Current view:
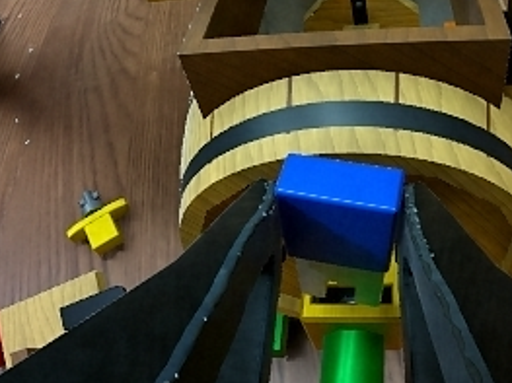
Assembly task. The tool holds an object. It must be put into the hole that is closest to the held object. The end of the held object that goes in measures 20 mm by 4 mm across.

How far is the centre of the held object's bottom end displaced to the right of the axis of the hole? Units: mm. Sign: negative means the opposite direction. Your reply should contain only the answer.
-2.9

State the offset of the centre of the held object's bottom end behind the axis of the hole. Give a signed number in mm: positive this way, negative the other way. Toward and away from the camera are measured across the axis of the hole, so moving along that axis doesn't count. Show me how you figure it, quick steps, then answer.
Leading end at [341, 297], hole at [351, 293]
Gap along the axis ≈ 5.8 mm
Pushed straight in, it lands at [343, 306]
Its miss has a component of 10.1 px toward the viewer
Scale that way ≈ 3.36 px/mm
Offset = 10.1 / 3.36 = 3.0 mm
Final answer: -3.0

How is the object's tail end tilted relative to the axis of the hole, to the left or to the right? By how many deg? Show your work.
Leading end at [341, 297]
50 mm back along its center line: [340, 182]
If it were straight, that would be at [314, 185]
The difference has a component of 25.5 px to the right
At about 5.69 px/mm, that's 25.5 / 5.69 = 4.5 mm
Its tail end leans asin(4.5 / 50) = 5° that way, so its leading end points to the left
Final answer: Right, 5°

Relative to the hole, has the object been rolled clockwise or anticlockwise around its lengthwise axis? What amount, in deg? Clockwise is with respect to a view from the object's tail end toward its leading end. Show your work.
Across its leading end, its midline runs from [305, 291] to [378, 304]
Matched to the hole, that would run from [304, 296] to [378, 298]
So it's rolled about 9° clockwise
Final answer: Clockwise, 9°

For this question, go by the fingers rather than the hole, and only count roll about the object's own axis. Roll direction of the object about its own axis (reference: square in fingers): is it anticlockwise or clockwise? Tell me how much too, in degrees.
Clockwise, 10°
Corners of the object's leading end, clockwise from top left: [306, 285], [379, 298], [377, 309], [304, 296]
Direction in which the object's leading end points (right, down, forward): [0.02, 0.70, 0.71]
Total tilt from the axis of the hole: 5°
